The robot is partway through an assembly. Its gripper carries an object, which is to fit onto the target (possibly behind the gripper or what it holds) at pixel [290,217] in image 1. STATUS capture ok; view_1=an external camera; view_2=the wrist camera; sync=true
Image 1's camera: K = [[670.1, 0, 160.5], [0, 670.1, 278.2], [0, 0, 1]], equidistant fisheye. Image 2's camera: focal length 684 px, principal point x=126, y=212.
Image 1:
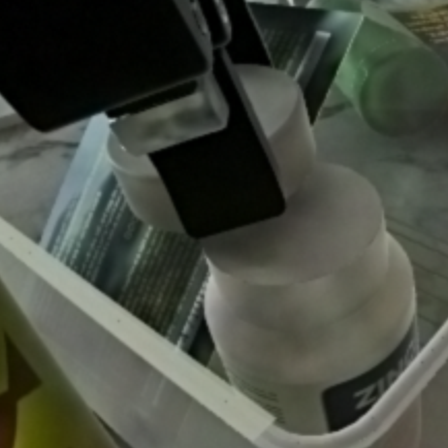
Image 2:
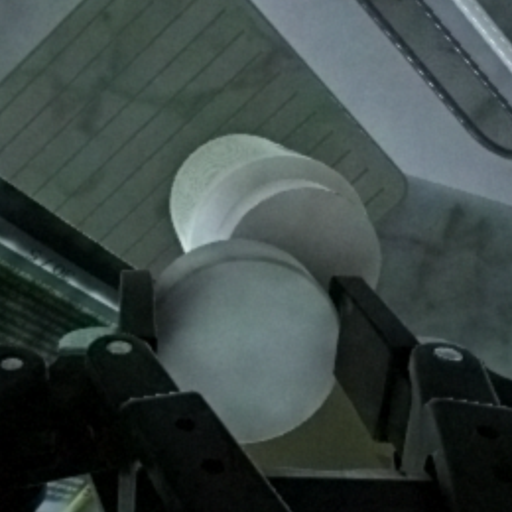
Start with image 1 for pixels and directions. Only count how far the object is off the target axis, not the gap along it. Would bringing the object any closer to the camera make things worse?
No
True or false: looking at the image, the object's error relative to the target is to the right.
False
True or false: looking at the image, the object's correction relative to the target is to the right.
True
